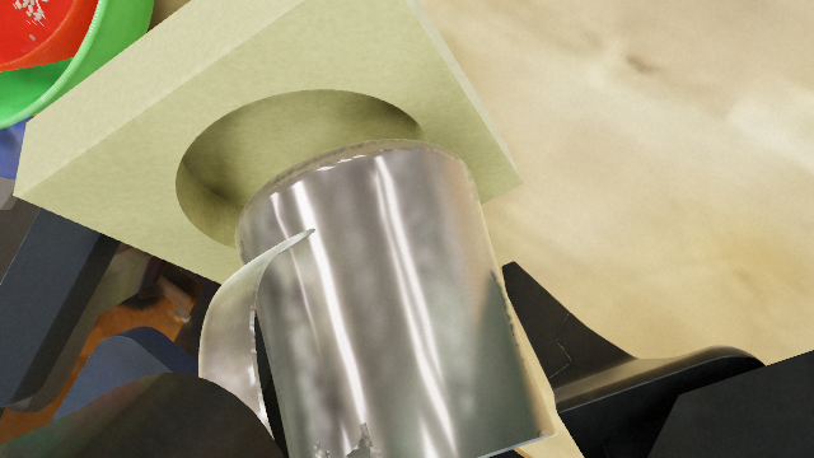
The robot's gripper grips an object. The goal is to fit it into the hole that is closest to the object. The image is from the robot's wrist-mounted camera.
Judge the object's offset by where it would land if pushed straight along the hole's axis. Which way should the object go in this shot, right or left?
It should go left.

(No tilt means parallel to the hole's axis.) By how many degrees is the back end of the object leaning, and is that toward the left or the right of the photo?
3°, toward the right.

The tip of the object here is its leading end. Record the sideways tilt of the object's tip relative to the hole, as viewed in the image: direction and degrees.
Left, 3°

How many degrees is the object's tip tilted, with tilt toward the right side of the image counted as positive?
-3°

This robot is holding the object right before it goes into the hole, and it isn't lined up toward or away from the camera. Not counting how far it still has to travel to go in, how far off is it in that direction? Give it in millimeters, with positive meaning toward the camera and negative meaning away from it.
-4.6 mm

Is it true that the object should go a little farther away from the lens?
No

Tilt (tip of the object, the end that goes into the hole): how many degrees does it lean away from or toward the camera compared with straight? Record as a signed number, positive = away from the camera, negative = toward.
-9°

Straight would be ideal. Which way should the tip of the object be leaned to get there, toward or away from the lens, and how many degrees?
Away from the lens, 9°

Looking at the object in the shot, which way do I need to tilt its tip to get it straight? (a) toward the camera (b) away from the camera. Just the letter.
b
